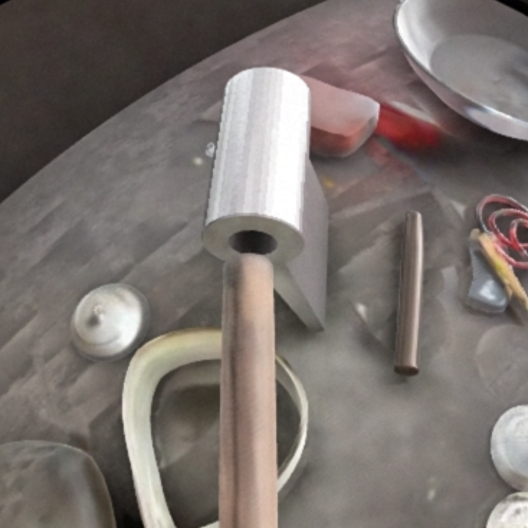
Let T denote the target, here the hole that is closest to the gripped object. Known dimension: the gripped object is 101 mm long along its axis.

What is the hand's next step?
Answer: Swing the gripped object's rear end 4° left and 8° farther from the camera, pivoting on its leading end. Shift the gripped object 0.6 mm right and 5.7 mm farther from the camera. Then slide it straight in.
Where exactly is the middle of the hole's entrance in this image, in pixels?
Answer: (252, 243)
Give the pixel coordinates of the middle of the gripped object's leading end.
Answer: (247, 267)
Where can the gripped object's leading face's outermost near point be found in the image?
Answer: (249, 252)
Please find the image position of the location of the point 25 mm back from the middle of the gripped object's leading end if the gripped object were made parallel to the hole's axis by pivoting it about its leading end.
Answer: (238, 371)
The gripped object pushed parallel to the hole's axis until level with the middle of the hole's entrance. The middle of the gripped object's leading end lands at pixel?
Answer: (251, 230)
